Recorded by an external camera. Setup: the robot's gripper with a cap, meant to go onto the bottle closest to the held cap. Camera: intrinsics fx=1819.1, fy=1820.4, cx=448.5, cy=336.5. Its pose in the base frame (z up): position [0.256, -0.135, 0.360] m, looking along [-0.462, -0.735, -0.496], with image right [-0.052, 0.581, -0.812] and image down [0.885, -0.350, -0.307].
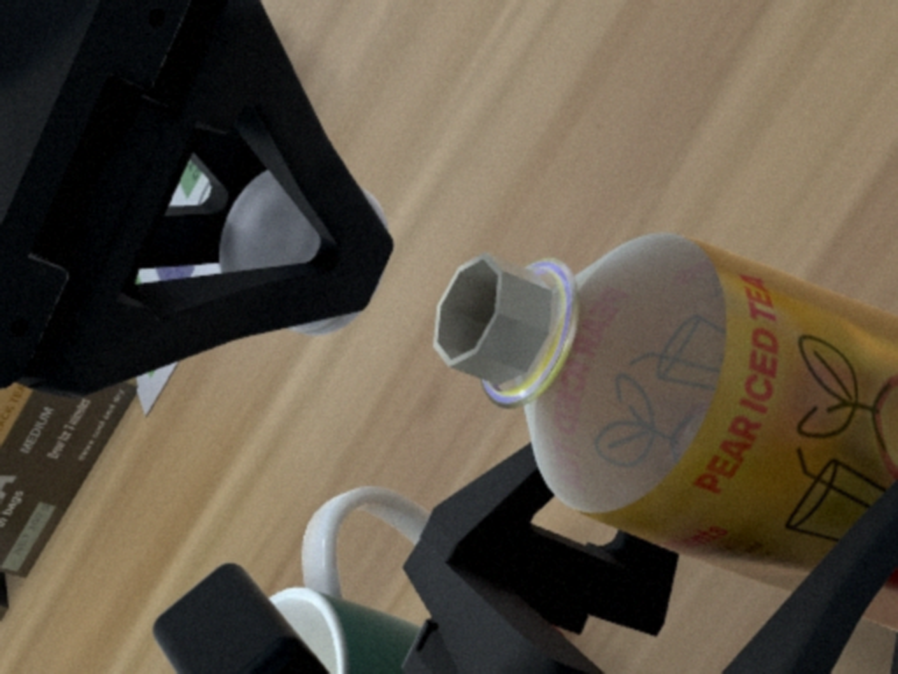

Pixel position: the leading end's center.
(329, 259)
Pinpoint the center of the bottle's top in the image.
(467, 309)
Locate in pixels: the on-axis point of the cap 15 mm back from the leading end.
(274, 236)
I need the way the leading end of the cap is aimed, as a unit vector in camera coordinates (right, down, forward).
[0.62, 0.25, 0.74]
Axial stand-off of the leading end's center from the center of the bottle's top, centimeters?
3.2 cm
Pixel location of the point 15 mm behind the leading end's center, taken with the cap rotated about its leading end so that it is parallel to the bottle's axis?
(261, 233)
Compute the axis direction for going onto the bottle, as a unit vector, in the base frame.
[0.00, 0.00, -1.00]
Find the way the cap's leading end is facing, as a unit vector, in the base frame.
[-0.15, -0.27, -0.95]
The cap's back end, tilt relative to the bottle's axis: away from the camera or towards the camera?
Towards
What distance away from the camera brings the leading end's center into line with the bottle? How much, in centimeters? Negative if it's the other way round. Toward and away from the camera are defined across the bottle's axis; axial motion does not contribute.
0.0
